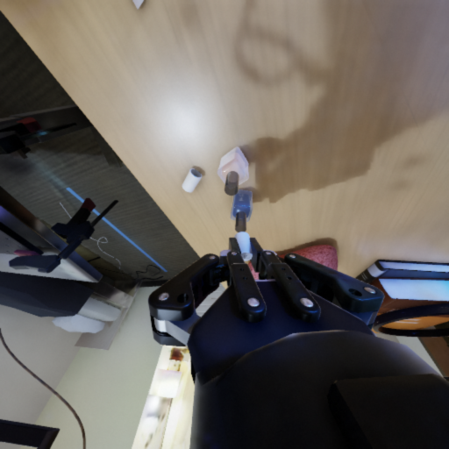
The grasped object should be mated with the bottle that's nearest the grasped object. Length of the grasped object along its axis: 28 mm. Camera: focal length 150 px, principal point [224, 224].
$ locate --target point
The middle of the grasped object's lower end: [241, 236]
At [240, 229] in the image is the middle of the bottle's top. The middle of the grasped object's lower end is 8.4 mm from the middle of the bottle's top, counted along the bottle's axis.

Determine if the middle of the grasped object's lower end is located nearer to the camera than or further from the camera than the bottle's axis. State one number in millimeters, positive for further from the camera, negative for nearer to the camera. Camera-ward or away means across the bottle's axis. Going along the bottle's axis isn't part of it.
3.7

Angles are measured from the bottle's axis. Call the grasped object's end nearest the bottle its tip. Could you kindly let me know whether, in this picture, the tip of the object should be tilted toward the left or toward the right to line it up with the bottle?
The tip should be tilted toward the right.

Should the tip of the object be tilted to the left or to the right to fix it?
The tip should be tilted to the right.

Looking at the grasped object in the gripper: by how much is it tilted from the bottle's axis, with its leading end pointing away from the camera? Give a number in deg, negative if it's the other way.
0
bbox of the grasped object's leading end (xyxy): [234, 231, 249, 241]
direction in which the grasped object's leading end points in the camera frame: [-0.04, -0.70, 0.71]
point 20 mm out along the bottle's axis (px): [240, 242]
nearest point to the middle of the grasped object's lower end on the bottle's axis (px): [240, 234]
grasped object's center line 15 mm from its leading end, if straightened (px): [241, 247]
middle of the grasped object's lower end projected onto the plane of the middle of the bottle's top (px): [241, 231]
